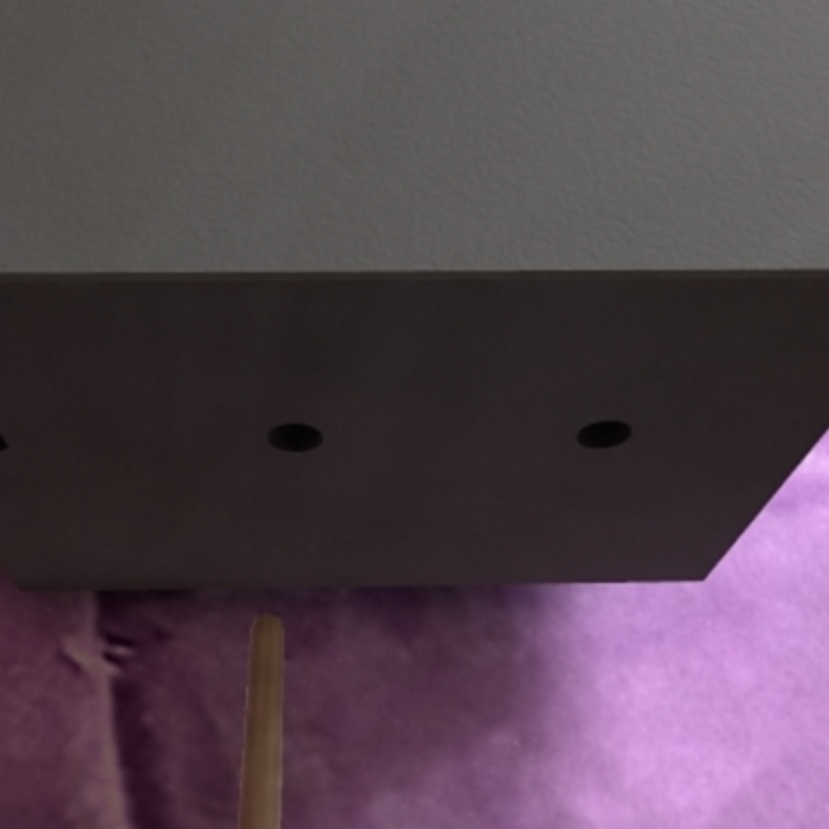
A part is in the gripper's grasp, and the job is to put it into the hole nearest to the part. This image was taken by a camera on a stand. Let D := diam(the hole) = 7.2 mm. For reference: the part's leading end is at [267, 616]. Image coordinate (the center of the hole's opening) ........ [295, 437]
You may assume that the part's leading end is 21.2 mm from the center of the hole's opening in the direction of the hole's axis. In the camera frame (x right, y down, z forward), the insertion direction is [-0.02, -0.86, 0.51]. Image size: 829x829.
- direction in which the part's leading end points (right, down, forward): [-0.02, -0.86, 0.50]
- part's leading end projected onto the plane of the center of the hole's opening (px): [273, 467]
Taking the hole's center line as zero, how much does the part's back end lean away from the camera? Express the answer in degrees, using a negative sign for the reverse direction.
0.3
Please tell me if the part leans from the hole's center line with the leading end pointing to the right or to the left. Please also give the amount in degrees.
0.0°
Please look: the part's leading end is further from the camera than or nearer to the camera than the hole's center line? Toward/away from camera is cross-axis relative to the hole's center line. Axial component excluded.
further
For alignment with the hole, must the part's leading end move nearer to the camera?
yes
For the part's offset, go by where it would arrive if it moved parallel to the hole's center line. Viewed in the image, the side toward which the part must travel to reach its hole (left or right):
Right
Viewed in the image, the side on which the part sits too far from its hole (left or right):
Left
